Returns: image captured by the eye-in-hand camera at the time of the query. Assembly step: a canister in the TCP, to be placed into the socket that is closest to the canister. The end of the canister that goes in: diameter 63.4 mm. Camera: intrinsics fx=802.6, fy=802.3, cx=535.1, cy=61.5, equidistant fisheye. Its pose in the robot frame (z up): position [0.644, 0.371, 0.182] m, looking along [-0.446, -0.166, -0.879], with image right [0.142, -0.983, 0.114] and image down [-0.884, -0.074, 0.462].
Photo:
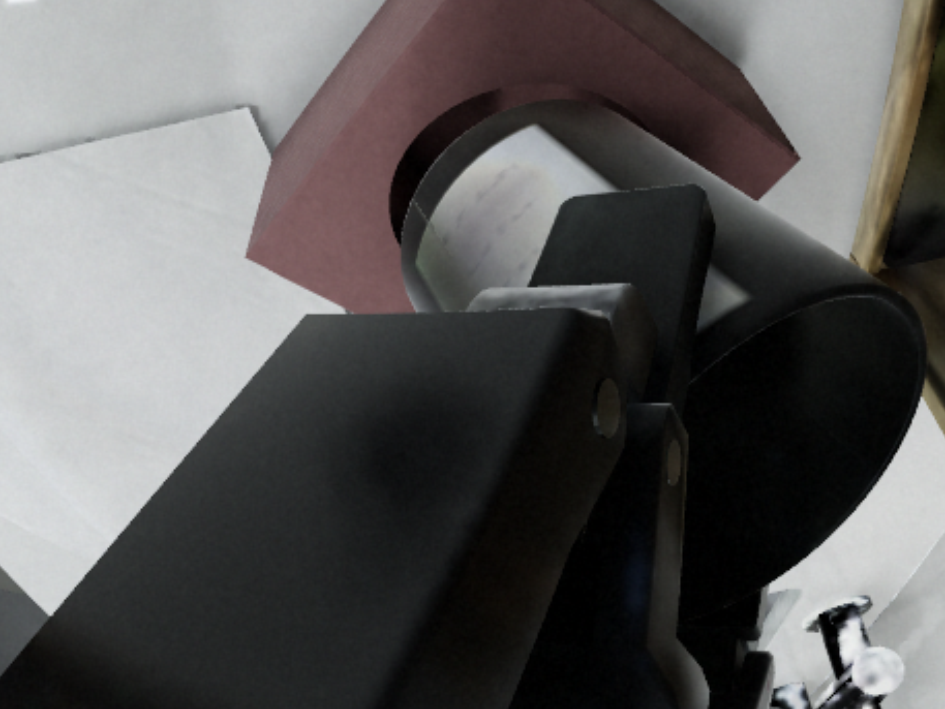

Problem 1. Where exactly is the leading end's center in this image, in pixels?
x=535, y=231
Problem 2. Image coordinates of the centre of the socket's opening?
x=530, y=207
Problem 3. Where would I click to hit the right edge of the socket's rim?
x=668, y=181
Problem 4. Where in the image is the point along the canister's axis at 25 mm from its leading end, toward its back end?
x=587, y=287
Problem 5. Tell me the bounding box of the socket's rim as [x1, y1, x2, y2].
[389, 84, 668, 306]
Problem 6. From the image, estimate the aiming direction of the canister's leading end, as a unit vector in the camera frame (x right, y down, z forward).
[-0.40, -0.27, 0.88]
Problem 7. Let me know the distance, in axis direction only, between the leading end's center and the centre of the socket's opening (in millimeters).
10 mm
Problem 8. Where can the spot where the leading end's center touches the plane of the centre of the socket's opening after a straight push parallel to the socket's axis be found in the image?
x=530, y=202
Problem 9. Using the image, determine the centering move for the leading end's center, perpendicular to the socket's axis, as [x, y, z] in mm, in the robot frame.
[-1.2, -0.2, 0.0]
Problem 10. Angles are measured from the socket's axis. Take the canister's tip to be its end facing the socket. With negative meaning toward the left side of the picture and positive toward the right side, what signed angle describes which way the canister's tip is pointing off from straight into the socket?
-18°
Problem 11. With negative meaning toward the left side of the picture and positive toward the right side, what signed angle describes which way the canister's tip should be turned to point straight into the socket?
+18°
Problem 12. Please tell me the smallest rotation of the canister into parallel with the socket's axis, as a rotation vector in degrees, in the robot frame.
[-16, -12, 0]
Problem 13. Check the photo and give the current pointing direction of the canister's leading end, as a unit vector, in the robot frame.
[-0.21, 0.27, -0.94]
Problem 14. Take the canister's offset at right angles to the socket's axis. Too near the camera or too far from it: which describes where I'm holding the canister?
Too near the camera.
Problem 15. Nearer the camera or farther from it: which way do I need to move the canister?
Farther from it.
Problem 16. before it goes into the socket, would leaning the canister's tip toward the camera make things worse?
no
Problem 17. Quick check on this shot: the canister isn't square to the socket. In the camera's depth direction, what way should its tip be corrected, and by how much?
Toward the camera, 8°
